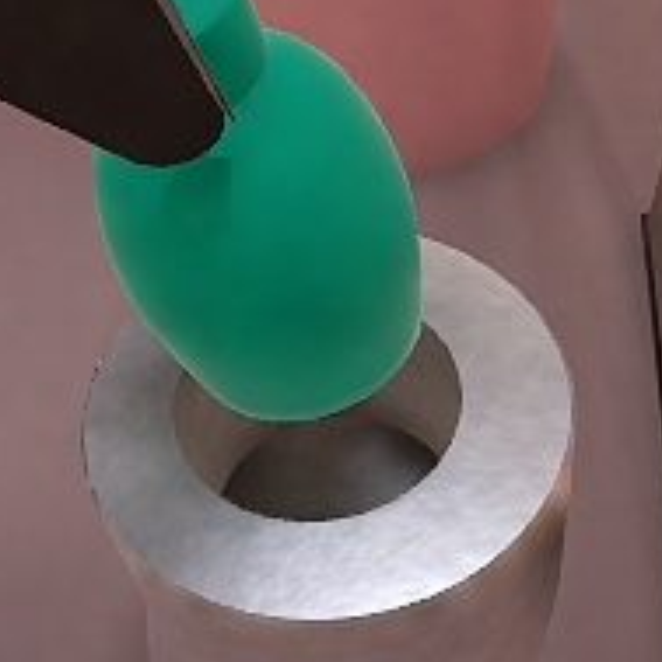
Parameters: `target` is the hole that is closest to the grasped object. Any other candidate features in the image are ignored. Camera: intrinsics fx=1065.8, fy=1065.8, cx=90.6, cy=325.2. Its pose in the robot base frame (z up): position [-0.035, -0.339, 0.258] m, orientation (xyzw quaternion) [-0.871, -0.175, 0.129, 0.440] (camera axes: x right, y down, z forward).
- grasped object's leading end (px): (307, 332)
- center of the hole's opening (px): (311, 396)
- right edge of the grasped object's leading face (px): (423, 297)
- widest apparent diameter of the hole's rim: 291 px
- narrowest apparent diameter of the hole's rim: 232 px
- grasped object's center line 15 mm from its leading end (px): (262, 233)
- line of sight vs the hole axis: 36 deg
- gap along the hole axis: 4.5 mm
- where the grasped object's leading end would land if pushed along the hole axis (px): (313, 359)
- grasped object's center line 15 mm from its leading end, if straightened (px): (287, 228)
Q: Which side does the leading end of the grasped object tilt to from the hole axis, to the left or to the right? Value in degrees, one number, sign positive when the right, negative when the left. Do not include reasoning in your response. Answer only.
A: 9
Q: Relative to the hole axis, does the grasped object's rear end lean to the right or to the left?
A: left
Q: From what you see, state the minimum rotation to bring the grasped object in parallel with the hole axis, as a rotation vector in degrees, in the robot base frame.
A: [-3, 8, 2]
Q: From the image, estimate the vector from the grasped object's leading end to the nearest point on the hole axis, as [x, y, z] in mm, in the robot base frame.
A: [1.1, -4.5, -1.2]
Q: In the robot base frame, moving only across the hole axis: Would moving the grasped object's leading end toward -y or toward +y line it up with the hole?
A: -y
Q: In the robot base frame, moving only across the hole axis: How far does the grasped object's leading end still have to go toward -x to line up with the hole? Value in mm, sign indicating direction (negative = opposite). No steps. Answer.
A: -1.1
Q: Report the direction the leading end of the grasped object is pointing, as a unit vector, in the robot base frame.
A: [0.24, 0.32, -0.92]
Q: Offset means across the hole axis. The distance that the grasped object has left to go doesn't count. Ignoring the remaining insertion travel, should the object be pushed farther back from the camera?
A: No.
